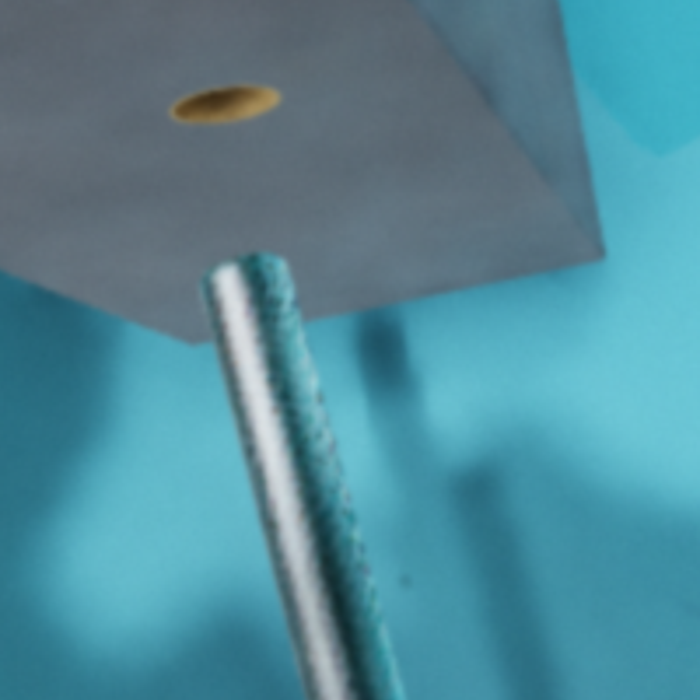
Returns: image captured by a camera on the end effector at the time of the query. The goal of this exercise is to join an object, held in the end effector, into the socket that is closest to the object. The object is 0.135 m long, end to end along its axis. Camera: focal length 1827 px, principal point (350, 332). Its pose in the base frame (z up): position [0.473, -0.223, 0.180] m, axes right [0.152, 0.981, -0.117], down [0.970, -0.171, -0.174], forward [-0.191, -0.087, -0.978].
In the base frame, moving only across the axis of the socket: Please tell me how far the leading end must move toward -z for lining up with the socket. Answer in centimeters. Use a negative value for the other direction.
0.34
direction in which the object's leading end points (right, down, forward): [-0.26, -0.94, 0.21]

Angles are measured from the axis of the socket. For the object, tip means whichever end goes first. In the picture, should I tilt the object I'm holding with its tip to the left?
No

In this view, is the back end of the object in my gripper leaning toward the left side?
No
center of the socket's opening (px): (225, 105)
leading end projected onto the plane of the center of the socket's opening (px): (214, 88)

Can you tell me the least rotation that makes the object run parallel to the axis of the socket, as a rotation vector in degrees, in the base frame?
[0, 0, -6]

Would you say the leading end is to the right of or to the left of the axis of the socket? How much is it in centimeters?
left, 0.05 cm
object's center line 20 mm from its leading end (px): (328, 601)

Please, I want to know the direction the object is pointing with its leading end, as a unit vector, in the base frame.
[-0.99, -0.11, -0.01]

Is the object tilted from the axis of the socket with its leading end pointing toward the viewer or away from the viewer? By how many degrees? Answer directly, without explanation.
away, 1°

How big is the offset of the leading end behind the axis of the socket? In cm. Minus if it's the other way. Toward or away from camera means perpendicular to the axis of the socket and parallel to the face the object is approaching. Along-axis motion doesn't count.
-0.34

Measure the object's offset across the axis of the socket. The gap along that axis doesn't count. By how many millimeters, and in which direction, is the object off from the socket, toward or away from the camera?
3.4 mm toward the camera
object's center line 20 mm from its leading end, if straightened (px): (290, 610)
